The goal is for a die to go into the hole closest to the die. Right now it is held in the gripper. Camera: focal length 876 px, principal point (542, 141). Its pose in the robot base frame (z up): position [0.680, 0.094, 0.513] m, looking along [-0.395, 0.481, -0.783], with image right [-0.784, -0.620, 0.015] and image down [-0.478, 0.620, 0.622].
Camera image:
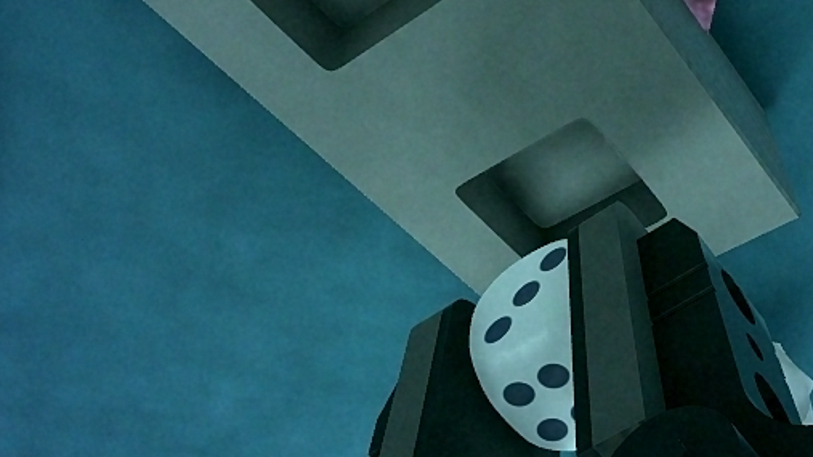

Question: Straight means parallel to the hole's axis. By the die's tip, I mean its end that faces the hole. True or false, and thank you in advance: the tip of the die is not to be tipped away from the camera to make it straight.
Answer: True

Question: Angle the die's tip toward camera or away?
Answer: toward

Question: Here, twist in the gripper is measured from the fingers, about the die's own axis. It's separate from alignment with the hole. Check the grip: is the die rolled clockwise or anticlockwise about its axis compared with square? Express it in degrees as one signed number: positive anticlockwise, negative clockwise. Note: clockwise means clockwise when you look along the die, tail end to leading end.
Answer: -1

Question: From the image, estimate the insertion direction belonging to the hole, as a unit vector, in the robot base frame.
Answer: [0.00, 0.00, -1.00]

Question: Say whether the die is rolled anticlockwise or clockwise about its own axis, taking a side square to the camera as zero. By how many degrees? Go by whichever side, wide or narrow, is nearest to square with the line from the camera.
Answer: 31° anticlockwise

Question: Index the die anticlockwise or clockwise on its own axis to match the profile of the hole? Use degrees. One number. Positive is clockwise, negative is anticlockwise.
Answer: -1

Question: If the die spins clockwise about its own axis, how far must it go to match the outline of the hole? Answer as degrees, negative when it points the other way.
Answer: -1

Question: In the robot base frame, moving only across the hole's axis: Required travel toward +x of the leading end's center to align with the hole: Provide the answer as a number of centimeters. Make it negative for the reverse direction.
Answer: -0.04

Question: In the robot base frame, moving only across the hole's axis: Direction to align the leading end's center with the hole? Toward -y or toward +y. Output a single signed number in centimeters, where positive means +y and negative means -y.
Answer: 0.01

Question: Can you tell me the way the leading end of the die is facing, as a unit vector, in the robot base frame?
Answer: [-0.13, 0.16, -0.98]
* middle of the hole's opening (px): (562, 202)
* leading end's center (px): (565, 297)
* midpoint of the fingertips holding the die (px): (563, 351)
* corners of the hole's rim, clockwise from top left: (450, 190), (585, 113), (672, 214), (543, 279)
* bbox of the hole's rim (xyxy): [450, 113, 672, 279]
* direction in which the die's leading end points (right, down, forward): [-0.01, -0.44, 0.90]
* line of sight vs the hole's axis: 43°
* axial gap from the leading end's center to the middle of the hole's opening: 1.84 cm
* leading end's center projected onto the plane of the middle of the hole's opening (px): (561, 201)
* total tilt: 12°
